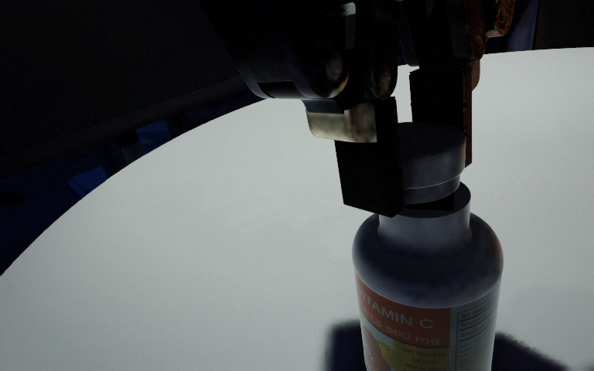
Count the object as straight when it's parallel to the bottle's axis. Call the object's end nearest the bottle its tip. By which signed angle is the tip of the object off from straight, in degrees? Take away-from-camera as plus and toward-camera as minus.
-3°
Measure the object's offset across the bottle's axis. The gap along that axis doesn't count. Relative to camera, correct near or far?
Near
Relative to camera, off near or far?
Far
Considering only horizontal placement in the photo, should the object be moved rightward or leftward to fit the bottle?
It should be moved rightward.
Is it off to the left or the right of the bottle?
left
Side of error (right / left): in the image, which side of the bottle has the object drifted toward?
Left
